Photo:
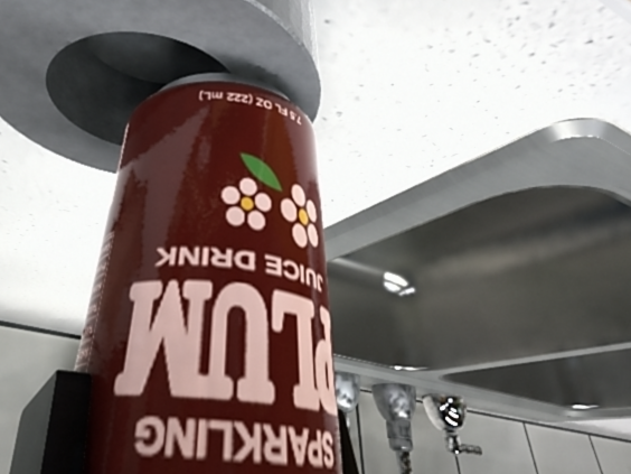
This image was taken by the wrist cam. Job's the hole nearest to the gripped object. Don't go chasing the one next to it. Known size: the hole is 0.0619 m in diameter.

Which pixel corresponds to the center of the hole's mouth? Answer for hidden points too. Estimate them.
(146, 100)

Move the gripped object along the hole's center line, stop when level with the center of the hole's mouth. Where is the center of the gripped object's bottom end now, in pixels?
(223, 112)

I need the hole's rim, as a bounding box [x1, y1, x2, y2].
[46, 31, 243, 151]

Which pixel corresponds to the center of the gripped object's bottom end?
(222, 116)

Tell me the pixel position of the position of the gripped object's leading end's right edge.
(295, 125)

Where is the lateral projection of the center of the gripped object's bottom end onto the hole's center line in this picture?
(145, 104)

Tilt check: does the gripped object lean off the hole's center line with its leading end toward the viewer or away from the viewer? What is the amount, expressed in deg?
Toward, 2 degrees

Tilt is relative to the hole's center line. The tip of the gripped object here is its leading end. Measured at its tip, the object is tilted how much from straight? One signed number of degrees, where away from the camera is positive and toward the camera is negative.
-2°

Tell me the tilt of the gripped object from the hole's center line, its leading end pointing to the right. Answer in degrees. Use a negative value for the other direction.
-1

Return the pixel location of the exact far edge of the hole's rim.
(144, 150)

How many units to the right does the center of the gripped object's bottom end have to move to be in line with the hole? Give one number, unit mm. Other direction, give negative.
-24.6

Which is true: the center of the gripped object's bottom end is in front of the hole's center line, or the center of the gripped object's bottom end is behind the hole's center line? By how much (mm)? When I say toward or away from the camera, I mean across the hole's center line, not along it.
Behind, 0.8 mm

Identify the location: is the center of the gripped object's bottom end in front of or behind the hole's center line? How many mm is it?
Behind, 0.8 mm

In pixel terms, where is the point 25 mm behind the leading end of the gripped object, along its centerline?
(217, 191)
